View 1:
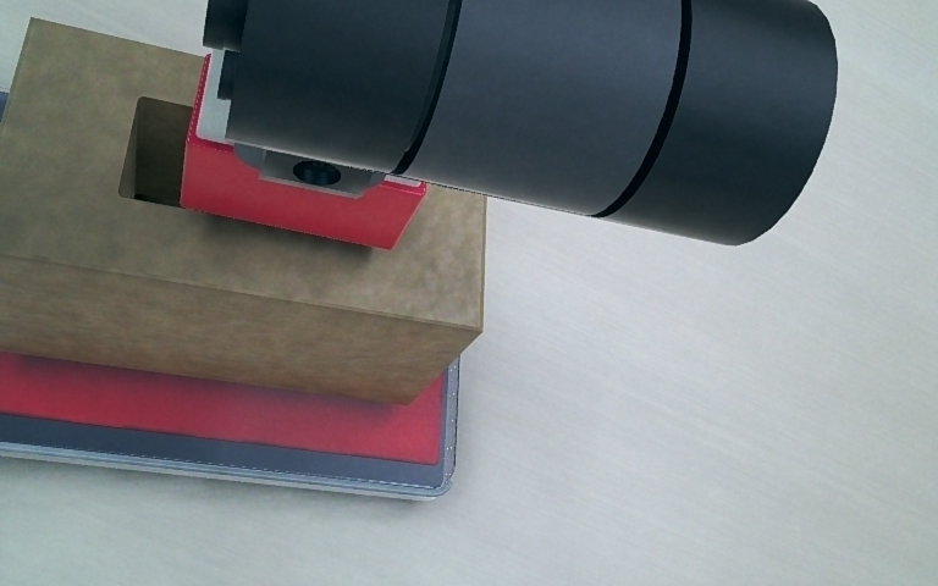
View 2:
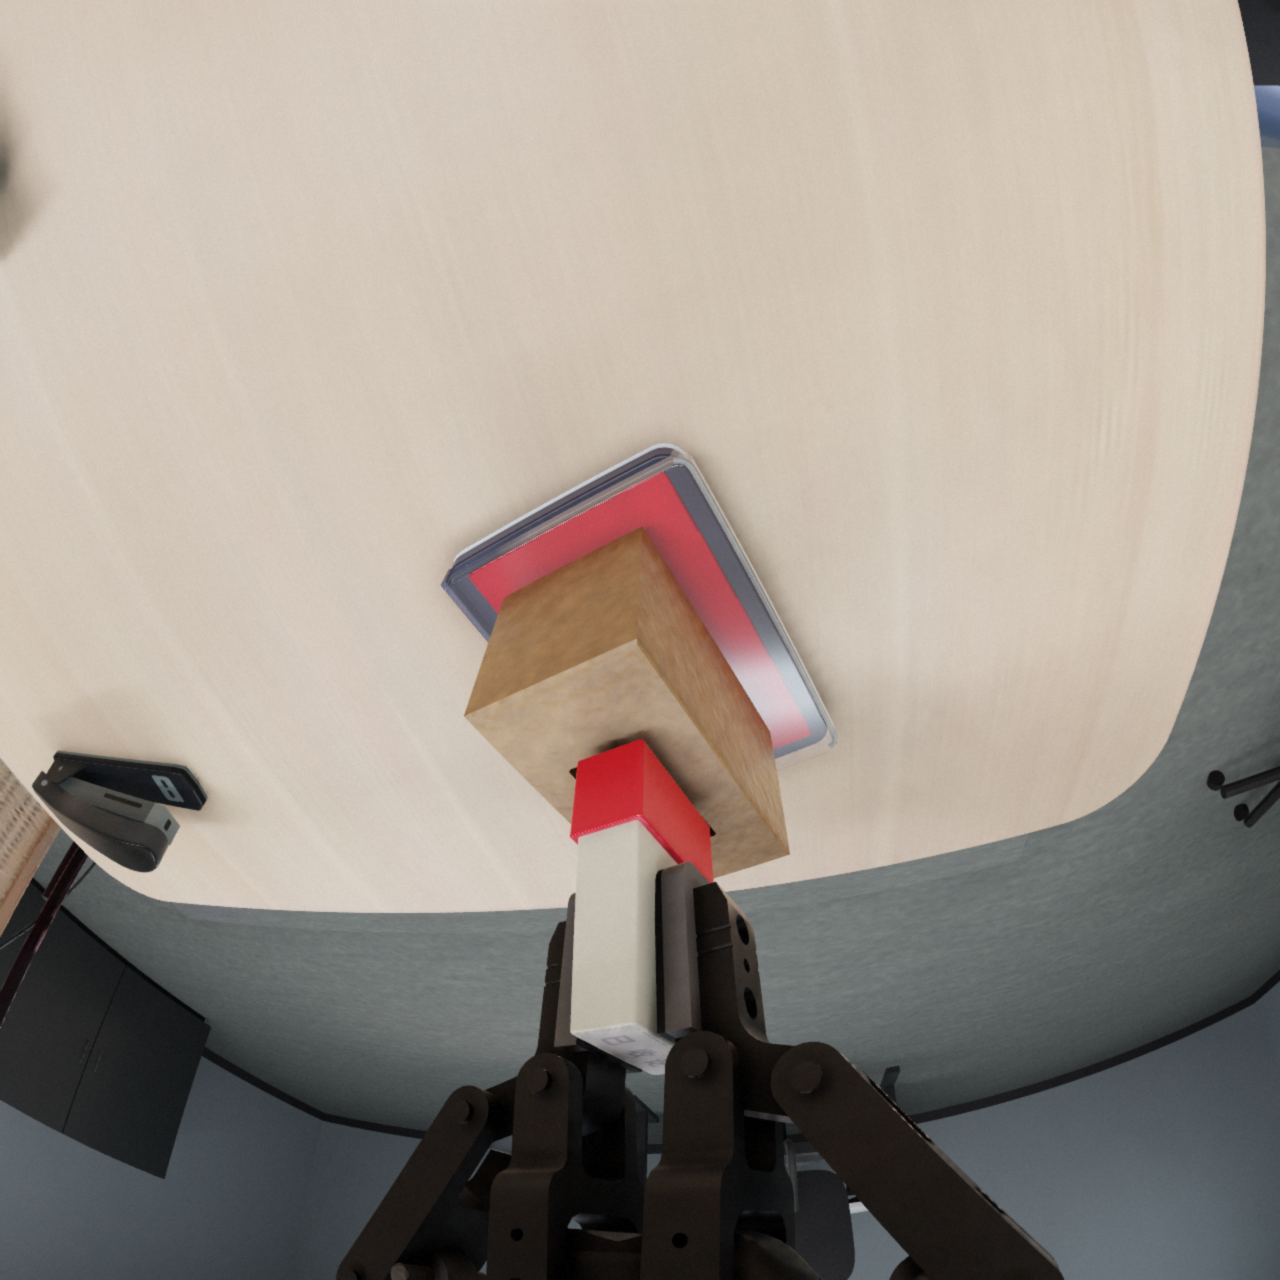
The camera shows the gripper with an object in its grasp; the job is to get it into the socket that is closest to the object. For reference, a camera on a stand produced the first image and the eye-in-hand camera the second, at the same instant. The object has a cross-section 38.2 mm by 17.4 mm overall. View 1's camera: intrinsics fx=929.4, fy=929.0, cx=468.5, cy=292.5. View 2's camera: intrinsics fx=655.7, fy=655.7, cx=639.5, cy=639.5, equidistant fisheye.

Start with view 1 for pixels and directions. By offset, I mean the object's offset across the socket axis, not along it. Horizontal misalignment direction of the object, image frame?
right
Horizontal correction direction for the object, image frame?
left
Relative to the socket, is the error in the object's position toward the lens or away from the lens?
Toward the lens
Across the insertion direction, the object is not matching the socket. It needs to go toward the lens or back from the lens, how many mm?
Back from the lens, 4.2 mm.
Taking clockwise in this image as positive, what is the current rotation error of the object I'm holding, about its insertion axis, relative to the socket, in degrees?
+2°
